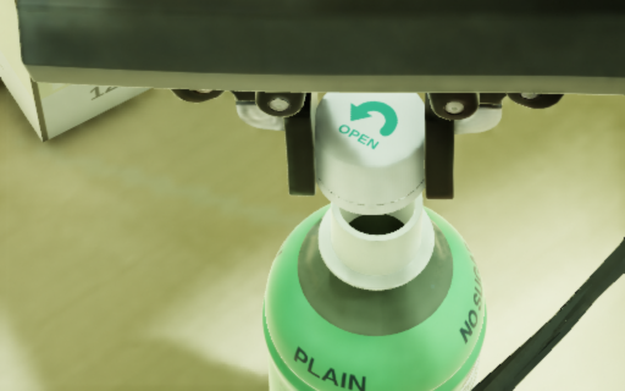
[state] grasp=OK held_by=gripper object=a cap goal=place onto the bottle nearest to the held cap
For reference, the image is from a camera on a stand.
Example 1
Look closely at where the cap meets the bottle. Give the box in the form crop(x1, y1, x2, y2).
crop(200, 100, 470, 370)
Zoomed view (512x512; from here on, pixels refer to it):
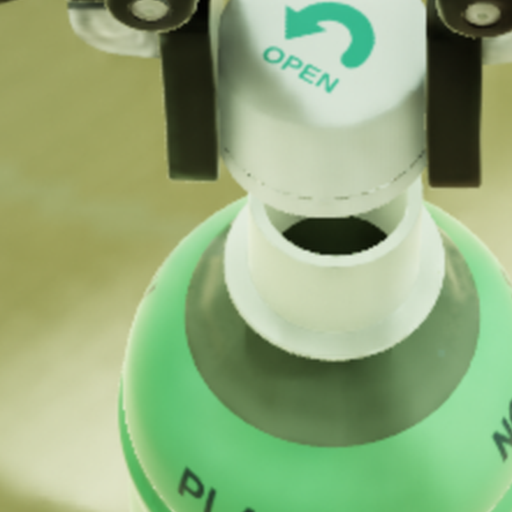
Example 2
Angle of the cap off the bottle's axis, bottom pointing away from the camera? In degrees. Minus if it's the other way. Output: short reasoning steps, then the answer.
If it were straight, the cap would be seen about 31° from end-on
It's seen about 35° from end-on
Its tail end leans 35 - 31 = 4° farther from the camera, so its bottom points closer to the camera
Final answer: -4
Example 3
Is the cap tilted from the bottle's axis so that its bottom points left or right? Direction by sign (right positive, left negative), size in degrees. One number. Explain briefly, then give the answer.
Bottom at [326, 126]
20 mm back along its center line: [324, 41]
If it were straight, that would be at [327, 49]
The difference has a component of 3.3 px left
At about 7.46 px/mm, that's 3.3 / 7.46 = 0.4 mm
Its tail end leans asin(0.4 / 20) = 1° that way, so its bottom points right
Final answer: 1
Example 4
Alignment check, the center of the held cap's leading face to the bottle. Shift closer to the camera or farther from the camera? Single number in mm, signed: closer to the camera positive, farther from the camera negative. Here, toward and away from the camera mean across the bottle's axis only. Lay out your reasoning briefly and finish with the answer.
Bottom at [326, 126], bottle at [335, 191]
Gap along the axis ≈ 28.2 mm
Pushed straight on, it lands at [325, 228]
Its miss has a component of 36.8 px closer to the camera
Scale that way ≈ 6.03 px/mm
Offset = 36.8 / 6.03 = 6.1 mm
Final answer: -6.1
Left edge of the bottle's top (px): [246, 190]
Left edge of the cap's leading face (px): [215, 126]
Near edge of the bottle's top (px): [334, 268]
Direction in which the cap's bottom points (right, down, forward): [0.04, 0.56, 0.83]
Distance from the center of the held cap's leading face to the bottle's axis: 6.2 mm
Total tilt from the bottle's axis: 4°
